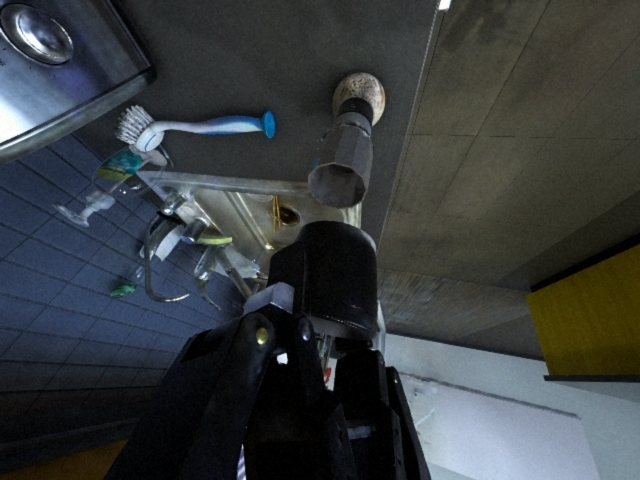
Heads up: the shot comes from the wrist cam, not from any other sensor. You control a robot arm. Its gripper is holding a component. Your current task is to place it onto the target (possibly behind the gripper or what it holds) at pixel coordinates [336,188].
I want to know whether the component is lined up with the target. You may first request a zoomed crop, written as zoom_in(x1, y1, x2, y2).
zoom_in(190, 130, 450, 390)
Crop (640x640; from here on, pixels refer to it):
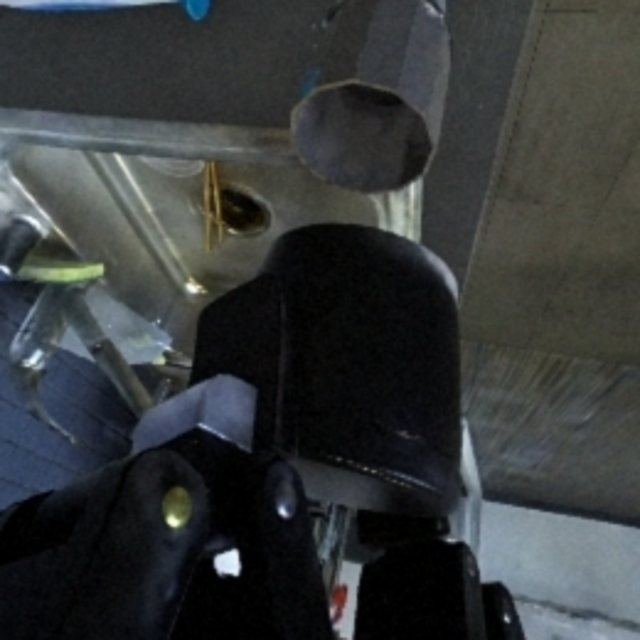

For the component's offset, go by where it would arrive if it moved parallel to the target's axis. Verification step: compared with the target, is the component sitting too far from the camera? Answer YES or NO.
NO

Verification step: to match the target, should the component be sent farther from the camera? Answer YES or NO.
YES

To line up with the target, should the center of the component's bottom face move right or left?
left

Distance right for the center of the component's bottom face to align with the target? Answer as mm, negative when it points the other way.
-9

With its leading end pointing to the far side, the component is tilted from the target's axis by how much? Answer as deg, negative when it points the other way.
-1
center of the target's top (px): (360, 144)
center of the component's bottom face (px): (359, 278)
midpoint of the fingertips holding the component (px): (325, 342)
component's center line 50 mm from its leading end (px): (315, 476)
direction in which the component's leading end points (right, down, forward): [0.22, -0.84, 0.50]
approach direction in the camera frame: [0.23, -0.82, 0.52]
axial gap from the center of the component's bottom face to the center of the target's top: 55 mm
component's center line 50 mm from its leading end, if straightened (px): (314, 475)
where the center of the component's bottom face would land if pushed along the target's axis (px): (391, 135)
